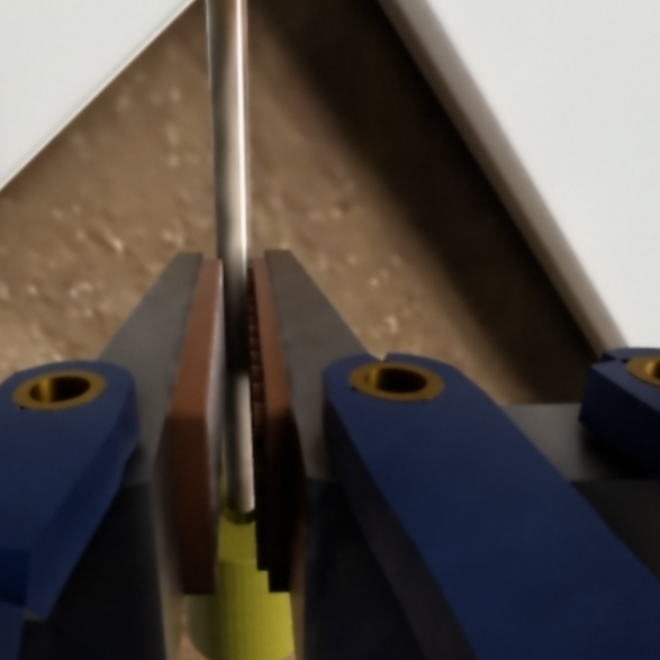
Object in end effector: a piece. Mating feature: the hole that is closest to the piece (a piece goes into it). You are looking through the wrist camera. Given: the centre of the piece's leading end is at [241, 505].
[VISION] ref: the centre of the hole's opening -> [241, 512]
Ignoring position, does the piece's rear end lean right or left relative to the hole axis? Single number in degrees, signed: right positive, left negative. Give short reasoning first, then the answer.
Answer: Leading end at [241, 505]
50 mm back along its center line: [233, 245]
If it were straight, that would be at [231, 251]
The difference has a component of 1.9 px right
At about 6.19 px/mm, that's 1.9 / 6.19 = 0.3 mm
Its rear end leans asin(0.3 / 50) = 0° that way
Answer: 0

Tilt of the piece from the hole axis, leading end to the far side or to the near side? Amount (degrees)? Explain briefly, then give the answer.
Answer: If it were straight, the piece would be seen about 51° from end-on
It's seen about 56° from end-on
Its rear end leans 56 - 51 = 5° to the far side, so its leading end points to the near side
Answer: 5° to the near side

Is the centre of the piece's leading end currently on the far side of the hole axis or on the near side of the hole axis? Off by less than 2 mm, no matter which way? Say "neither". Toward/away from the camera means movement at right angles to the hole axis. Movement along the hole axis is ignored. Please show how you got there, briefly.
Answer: Leading end at [241, 505], hole at [241, 512]
Gap along the axis ≈ 1.8 mm
Pushed straight in, it lands at [241, 512]
Its miss has a component of 0.4 px to the near side
Scale that way ≈ 3.41 px/mm
Offset = 0.4 / 3.41 = 0.1 mm
Answer: neither
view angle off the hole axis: 50°
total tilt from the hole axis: 5°
